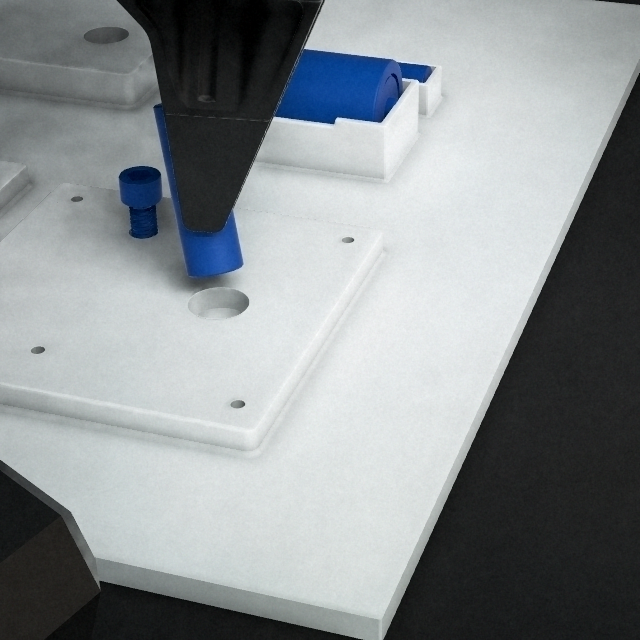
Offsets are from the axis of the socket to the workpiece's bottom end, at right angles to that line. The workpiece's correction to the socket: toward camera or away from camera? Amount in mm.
Toward camera, 4.4 mm.

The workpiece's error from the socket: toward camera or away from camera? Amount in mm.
Away from camera, 4.4 mm.

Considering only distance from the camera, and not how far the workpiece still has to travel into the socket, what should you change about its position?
Move it closer to the camera

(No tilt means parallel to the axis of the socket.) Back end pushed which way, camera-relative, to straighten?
Toward the camera.

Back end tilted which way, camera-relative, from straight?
Away from the camera.

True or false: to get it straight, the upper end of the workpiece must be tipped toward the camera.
True

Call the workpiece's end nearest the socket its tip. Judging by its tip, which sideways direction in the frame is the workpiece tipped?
Right

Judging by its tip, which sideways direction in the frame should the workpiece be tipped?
Left

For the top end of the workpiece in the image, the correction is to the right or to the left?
right
